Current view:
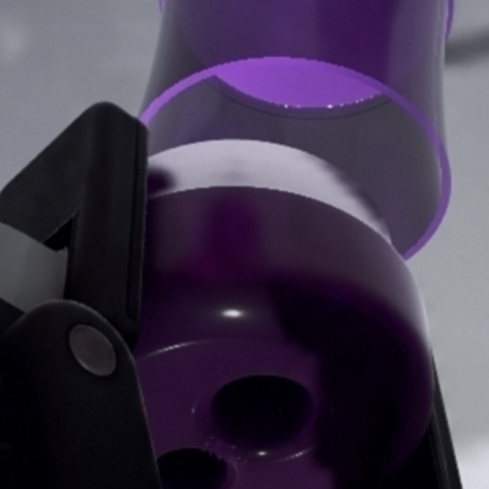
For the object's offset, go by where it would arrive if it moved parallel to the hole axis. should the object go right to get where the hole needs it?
yes
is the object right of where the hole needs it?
no
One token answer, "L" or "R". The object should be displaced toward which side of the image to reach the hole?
R
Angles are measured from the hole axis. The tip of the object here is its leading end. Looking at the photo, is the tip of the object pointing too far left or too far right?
It's pointing too far left.
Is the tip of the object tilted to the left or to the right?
The tip is tilted to the left.
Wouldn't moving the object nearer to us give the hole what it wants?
Yes
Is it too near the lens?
No
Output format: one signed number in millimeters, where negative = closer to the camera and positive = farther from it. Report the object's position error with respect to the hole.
2.4
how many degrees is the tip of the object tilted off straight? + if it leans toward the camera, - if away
-5°
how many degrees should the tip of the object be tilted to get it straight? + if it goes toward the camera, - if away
+5°
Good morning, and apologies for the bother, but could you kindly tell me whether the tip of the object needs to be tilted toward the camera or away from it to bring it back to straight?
Toward
